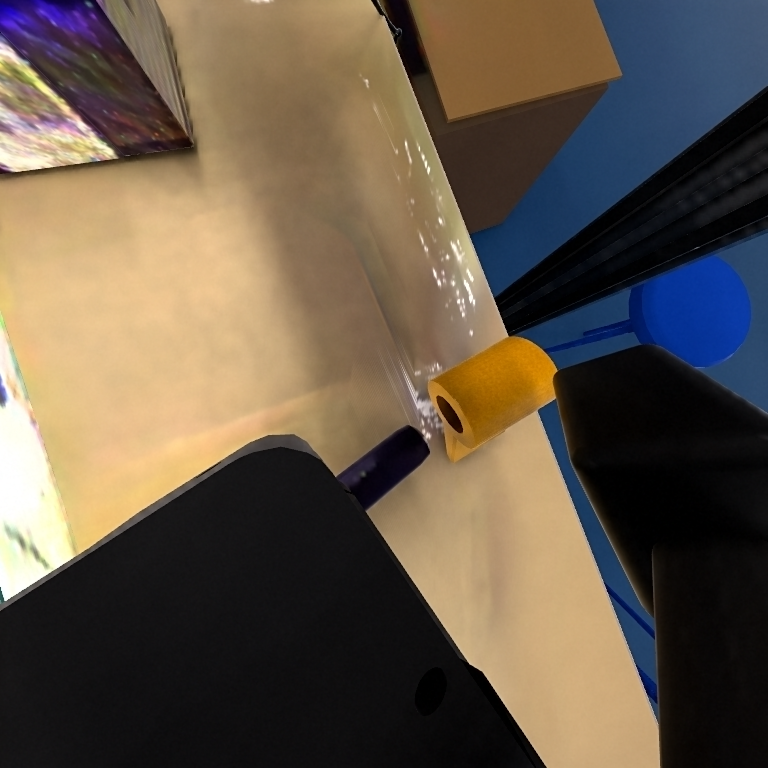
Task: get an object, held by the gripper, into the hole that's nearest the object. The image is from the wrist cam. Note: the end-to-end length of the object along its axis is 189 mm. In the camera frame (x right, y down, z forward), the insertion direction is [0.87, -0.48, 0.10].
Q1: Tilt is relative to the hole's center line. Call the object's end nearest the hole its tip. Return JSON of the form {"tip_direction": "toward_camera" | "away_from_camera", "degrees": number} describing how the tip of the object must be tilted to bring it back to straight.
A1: {"tip_direction": "toward_camera", "degrees": 8}
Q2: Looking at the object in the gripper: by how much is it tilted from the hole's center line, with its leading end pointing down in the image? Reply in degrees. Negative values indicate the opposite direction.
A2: -7
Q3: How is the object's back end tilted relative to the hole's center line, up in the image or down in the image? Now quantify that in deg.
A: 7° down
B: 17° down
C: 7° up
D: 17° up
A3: A
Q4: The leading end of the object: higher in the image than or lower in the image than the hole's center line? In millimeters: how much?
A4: lower, 3.0 mm
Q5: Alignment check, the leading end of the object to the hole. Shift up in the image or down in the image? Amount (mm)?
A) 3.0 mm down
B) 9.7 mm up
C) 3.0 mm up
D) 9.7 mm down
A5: C
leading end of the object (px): [421, 437]
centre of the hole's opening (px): [448, 414]
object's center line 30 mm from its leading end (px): [377, 471]
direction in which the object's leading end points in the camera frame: [0.81, -0.53, 0.27]
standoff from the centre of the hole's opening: 20.0 mm
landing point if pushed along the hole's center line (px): [451, 419]
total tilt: 11°
